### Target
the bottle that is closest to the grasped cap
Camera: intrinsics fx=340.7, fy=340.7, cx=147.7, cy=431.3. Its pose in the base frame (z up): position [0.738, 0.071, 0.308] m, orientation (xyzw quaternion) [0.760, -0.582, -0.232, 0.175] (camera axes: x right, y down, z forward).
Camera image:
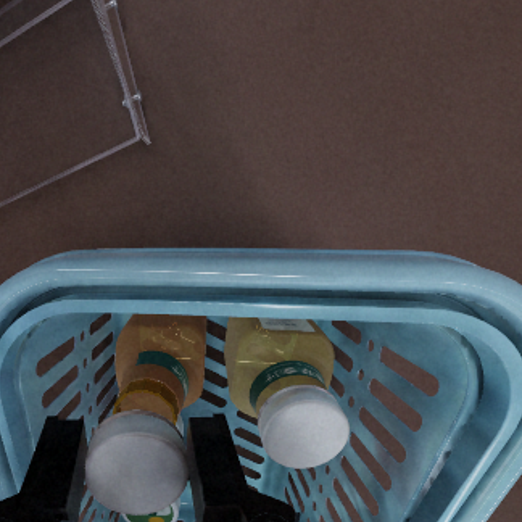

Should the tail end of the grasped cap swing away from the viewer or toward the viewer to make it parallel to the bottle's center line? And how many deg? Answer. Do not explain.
4° away
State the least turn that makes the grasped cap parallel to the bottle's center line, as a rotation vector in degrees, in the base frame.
[-9, -4, 0]
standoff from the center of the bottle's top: 35.7 mm
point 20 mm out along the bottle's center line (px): [136, 441]
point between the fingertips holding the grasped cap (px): [136, 430]
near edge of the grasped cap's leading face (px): [149, 410]
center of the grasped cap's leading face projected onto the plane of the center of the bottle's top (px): [149, 409]
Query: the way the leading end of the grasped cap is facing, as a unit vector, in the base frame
[-0.06, 0.16, -0.99]
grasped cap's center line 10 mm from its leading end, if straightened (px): [132, 467]
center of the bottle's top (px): [144, 419]
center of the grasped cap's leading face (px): [137, 451]
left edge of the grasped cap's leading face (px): [89, 441]
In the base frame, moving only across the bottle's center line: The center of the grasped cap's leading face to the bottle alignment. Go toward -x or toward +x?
-x
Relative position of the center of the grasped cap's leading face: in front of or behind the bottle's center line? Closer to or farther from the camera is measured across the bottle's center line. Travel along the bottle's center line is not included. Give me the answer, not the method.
in front
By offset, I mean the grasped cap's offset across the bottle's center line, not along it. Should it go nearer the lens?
No
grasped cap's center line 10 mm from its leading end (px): [136, 466]
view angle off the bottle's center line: 32°
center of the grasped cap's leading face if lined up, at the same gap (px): [130, 462]
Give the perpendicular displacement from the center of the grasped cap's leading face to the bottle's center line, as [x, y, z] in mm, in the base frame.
[-6.4, 1.6, 0.0]
